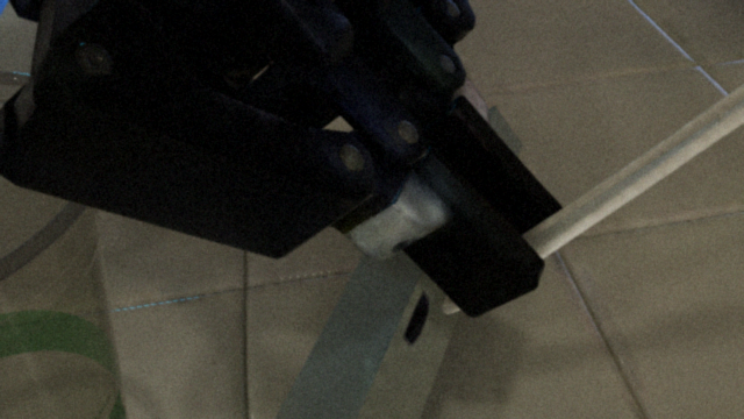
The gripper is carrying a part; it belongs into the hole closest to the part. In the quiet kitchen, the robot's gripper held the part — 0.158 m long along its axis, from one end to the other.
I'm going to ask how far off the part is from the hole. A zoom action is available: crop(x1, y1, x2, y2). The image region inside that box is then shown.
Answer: crop(360, 119, 660, 419)
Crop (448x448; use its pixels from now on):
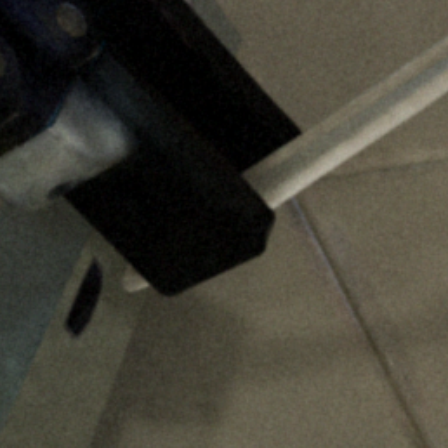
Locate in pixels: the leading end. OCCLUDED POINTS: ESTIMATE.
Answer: x=124, y=281
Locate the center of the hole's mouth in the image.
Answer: x=86, y=300
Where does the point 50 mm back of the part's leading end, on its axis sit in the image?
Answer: x=343, y=131
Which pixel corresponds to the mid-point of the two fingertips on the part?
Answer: x=235, y=217
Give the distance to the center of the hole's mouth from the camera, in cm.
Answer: 20.5 cm
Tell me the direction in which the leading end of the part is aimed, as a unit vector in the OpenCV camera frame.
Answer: [-0.55, 0.50, 0.67]
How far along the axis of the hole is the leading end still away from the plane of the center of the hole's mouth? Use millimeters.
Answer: 2.7 mm
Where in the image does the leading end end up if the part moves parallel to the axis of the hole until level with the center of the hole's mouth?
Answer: x=112, y=285
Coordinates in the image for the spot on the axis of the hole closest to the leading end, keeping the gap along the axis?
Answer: x=99, y=295
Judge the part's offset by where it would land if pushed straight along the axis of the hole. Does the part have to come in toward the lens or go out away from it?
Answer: in
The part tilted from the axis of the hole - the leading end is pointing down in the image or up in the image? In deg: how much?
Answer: Down, 12 degrees
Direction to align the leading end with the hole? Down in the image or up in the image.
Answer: Down
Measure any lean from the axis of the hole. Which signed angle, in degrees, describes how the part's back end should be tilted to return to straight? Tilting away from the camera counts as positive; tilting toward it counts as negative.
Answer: +8°
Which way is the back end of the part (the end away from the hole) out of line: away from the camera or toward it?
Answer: Toward it
